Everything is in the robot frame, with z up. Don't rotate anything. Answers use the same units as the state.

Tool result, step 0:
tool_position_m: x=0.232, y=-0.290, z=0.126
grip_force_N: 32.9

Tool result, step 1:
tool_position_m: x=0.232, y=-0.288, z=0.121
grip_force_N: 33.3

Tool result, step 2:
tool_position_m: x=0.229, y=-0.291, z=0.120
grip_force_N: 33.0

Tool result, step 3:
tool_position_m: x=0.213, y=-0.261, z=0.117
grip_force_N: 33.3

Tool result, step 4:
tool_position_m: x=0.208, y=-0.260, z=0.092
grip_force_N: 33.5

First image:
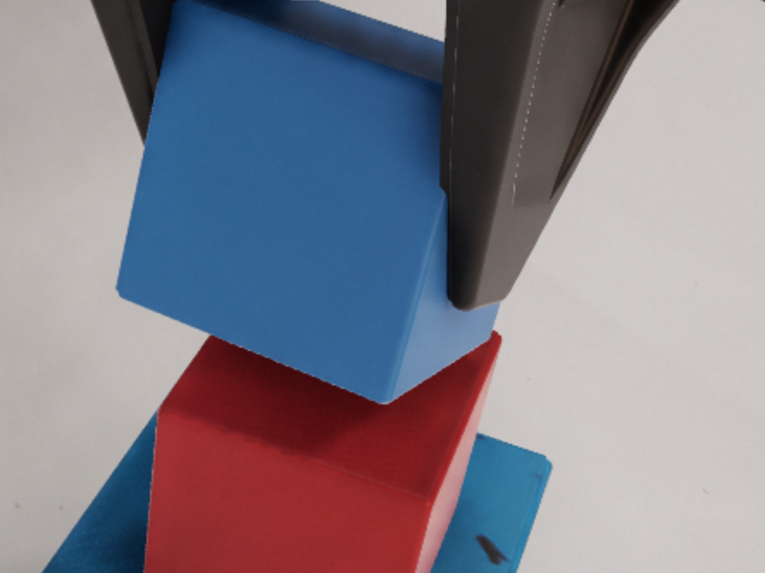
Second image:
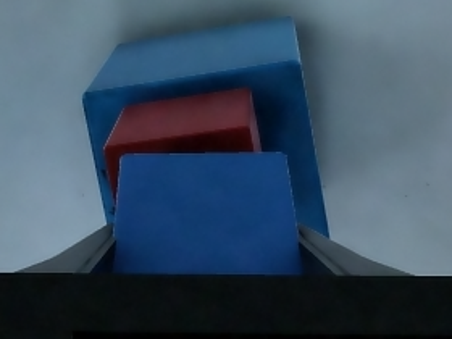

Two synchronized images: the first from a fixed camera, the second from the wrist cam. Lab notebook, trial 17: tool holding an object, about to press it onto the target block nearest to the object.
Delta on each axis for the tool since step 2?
x=-0.021, y=0.031, z=-0.028
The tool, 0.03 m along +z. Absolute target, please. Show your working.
Now at x=0.208, y=-0.260, z=0.092
Move by x=0.000, y=0.000, z=0.030
x: 0.208 + 0.000 = 0.208
y: -0.260 + 0.000 = -0.260
z: 0.092 + 0.030 = 0.122
So: x=0.208, y=-0.260, z=0.122
